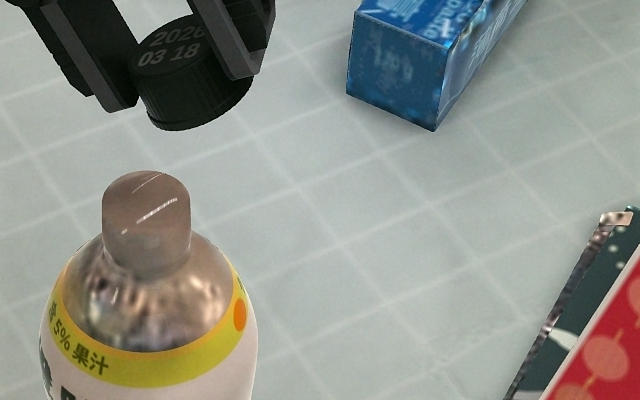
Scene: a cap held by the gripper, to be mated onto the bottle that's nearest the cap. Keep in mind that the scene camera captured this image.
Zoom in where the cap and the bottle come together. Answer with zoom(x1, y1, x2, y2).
zoom(30, 0, 350, 320)
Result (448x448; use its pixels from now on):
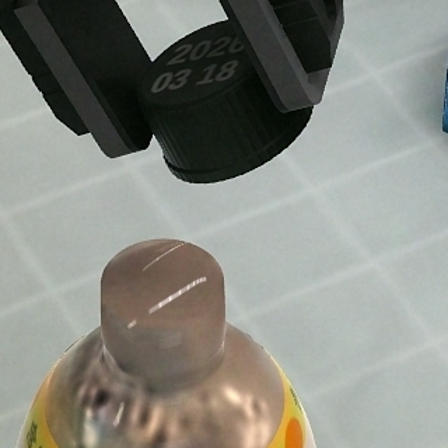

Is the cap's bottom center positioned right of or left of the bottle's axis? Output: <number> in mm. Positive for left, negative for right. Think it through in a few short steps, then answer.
Bottom at x=241, y=131, bottle at x=162, y=282
Gap along the axis ≈ 41.4 mm
Pushed straight on, it lands at x=240, y=281
Its miss has a component of 77.9 px right
Scale that way ≈ 4.98 px/mm
Offset = 77.9 / 4.98 = 15.6 mm
So: -15.6

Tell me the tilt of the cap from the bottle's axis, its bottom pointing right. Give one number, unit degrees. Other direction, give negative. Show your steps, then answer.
Bottom at x=241, y=131
10 mm back along its center line: x=218, y=90
If it were straight, that would be at x=241, y=92
The difference has a component of 22.9 px left
At about 5.39 px/mm, that's 22.9 / 5.39 = 4.2 mm
Its back end leans asin(4.2 / 10) = 25° that way, so its bottom points right
So: 25

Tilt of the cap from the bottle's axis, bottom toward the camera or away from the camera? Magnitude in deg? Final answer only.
toward, 11°

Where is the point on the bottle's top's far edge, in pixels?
x=162, y=238

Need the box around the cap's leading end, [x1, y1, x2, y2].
[168, 81, 314, 184]

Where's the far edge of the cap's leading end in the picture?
x=245, y=88

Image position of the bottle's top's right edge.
x=225, y=281

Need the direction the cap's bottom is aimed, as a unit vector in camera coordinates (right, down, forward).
[0.39, 0.73, 0.56]
